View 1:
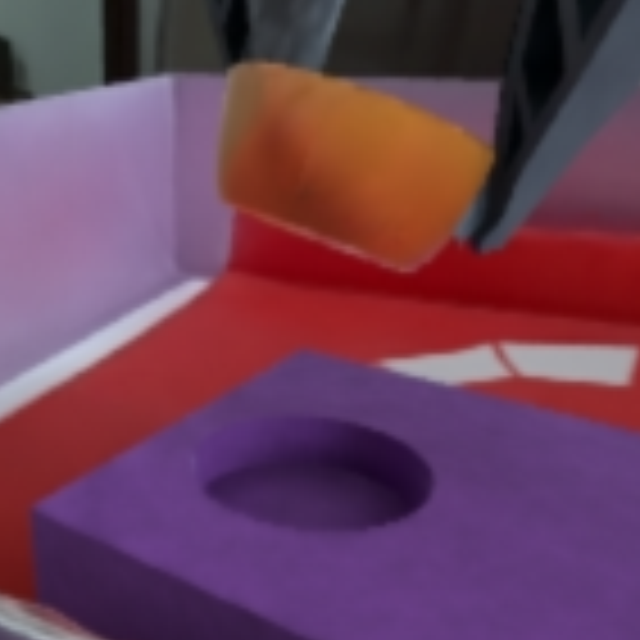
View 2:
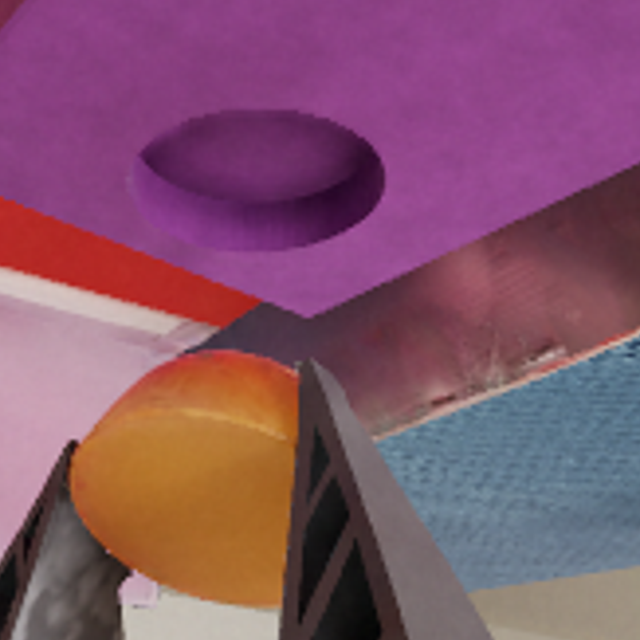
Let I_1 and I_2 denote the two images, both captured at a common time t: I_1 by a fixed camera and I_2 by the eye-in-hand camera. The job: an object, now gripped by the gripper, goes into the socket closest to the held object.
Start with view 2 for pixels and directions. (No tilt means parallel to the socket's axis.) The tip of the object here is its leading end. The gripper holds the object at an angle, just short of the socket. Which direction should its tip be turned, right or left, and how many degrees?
Left, 10.9 degrees
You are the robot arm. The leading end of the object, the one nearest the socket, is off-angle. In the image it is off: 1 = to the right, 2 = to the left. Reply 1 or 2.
1
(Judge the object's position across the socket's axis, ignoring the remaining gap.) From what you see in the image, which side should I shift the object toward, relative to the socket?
The right
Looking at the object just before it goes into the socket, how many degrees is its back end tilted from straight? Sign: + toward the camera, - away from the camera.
+22.1°
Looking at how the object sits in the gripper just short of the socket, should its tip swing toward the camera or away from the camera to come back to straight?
Its tip should swing 22.1° toward the camera.
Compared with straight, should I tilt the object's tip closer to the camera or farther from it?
Closer to the camera.
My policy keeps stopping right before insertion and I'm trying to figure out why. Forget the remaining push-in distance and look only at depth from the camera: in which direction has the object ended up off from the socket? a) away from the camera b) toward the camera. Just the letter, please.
a
